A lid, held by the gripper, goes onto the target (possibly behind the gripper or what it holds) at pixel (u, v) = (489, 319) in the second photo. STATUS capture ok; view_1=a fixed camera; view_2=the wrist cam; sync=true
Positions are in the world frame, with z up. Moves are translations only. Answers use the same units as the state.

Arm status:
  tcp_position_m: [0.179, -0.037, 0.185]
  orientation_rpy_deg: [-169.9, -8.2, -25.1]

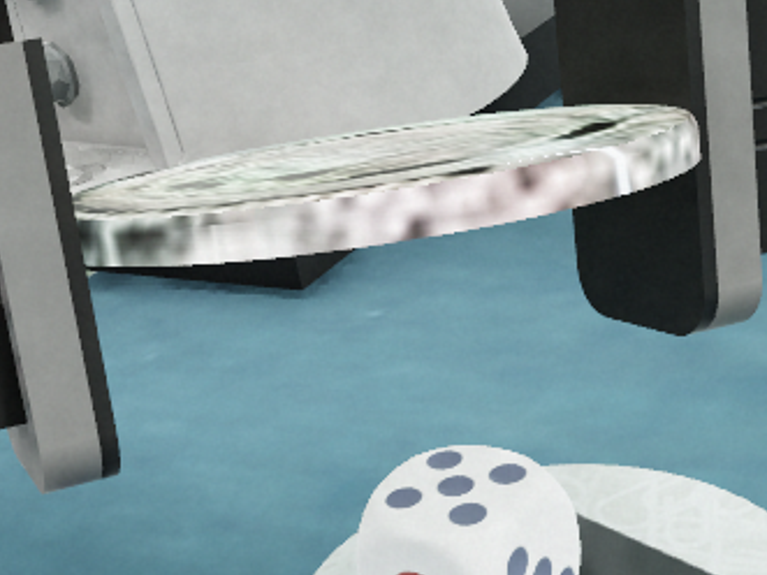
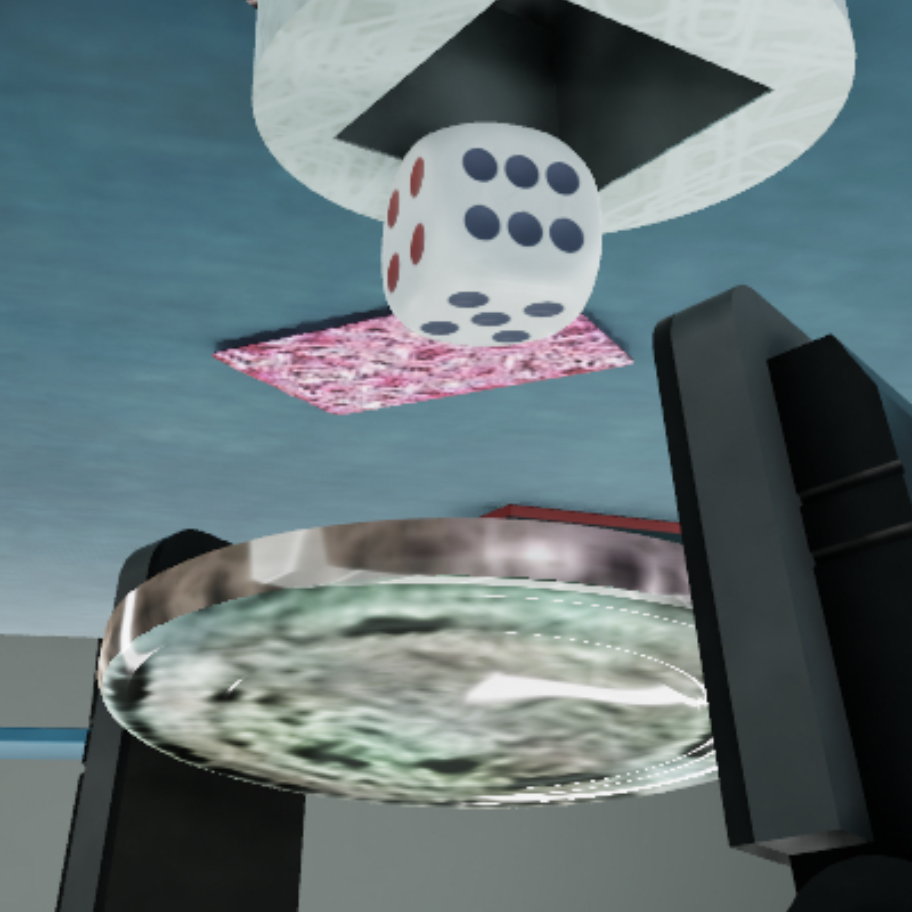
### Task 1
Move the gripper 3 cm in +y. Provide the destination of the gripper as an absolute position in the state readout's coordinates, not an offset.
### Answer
[0.179, -0.007, 0.185]

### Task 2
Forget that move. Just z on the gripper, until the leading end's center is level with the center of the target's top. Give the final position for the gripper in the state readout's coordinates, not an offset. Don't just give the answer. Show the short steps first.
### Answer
Now at [0.179, -0.037, 0.185]
Move by [0.000, 0.000, -0.032]
x: 0.179 + 0.000 = 0.179
y: -0.037 + 0.000 = -0.037
z: 0.185 - 0.032 = 0.153
Answer: [0.179, -0.037, 0.153]
